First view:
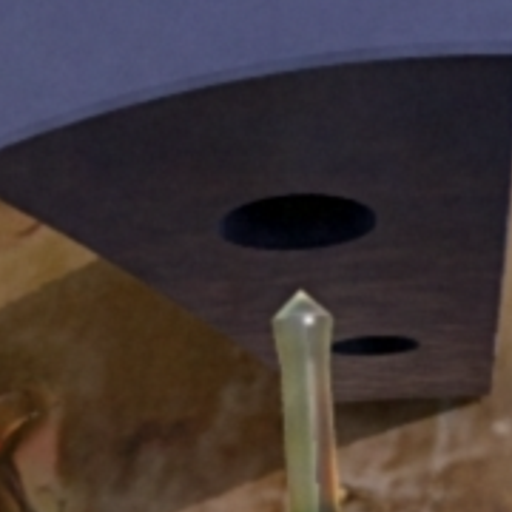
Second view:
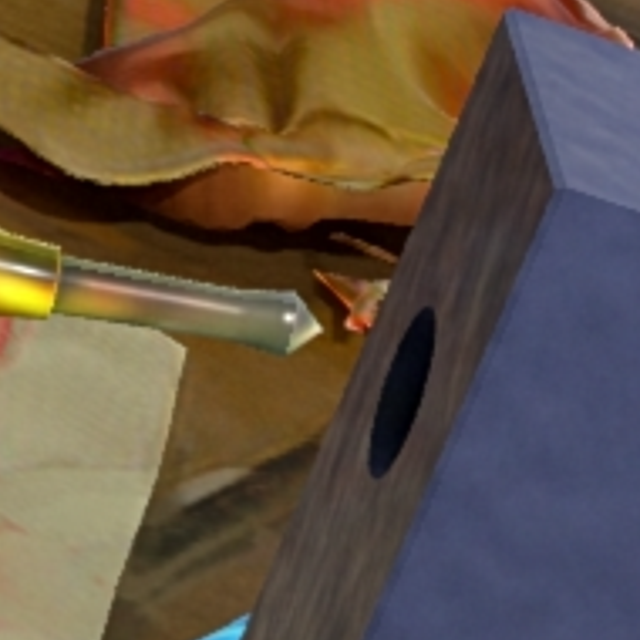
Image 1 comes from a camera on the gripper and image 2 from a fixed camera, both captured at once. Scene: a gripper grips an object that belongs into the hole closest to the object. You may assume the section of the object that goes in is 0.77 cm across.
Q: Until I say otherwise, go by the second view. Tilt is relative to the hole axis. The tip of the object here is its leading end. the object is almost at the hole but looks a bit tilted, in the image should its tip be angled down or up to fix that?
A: its tip should be angled down.
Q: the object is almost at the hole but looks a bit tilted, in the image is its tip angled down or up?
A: its tip is angled up.
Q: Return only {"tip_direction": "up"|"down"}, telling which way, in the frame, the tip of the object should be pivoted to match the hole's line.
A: {"tip_direction": "down"}
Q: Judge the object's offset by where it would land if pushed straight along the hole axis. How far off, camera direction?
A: 1.5 mm too close to the camera.
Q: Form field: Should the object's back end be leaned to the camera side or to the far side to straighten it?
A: The back end should be leaned 5° to the camera side.
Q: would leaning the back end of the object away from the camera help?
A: no
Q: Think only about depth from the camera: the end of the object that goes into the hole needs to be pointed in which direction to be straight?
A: Away from the camera
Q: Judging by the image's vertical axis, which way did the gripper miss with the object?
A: Up
